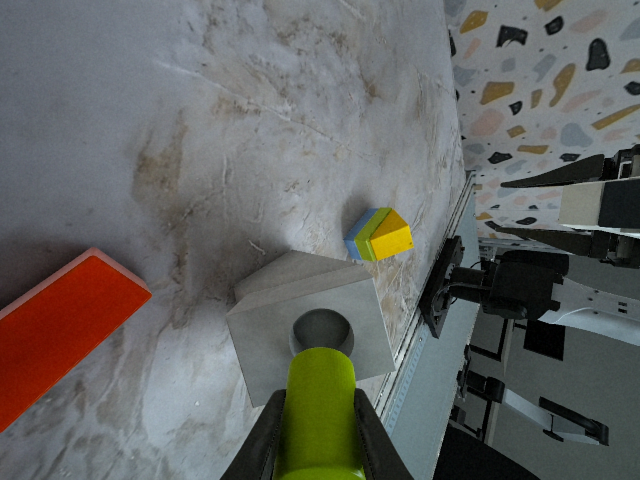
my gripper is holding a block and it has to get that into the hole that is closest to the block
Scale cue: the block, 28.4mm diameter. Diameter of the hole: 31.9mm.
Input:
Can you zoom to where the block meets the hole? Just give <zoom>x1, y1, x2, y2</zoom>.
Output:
<zoom>200, 210, 470, 480</zoom>
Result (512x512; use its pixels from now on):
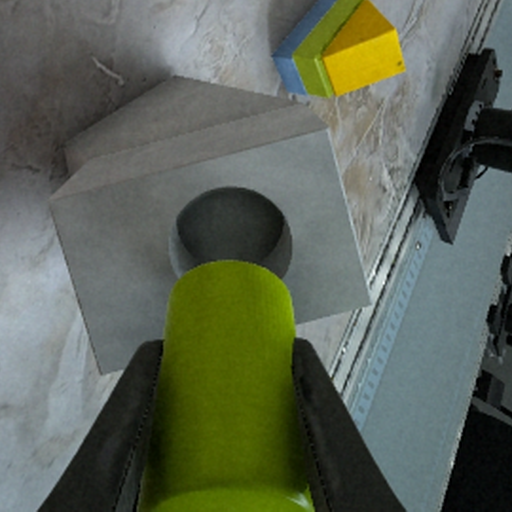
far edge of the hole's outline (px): [232, 306]

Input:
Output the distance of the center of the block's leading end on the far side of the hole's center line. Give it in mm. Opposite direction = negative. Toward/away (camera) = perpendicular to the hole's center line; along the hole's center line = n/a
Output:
+7

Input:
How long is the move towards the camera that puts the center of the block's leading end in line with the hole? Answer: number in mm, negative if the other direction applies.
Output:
+7
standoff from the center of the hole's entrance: 11 mm
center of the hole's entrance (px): [230, 247]
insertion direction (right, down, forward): [-0.01, -0.07, 1.00]

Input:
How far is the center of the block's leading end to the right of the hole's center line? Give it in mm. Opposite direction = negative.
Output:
-1

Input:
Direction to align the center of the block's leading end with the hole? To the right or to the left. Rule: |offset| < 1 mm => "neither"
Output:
neither
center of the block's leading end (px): [229, 301]

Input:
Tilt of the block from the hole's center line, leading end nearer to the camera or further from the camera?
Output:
nearer

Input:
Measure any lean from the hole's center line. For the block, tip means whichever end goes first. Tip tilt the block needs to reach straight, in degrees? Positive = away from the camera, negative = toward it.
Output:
+20°
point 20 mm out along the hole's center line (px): [232, 295]

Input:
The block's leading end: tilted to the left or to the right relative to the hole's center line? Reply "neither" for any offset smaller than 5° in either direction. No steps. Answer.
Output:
neither

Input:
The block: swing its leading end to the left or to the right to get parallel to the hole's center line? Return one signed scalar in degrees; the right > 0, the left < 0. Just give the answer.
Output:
-1
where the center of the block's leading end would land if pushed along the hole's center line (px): [229, 273]
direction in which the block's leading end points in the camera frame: [0.01, -0.41, 0.91]
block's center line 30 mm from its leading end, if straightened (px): [231, 420]
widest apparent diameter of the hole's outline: 124 px
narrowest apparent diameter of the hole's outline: 119 px
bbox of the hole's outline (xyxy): [169, 186, 292, 306]
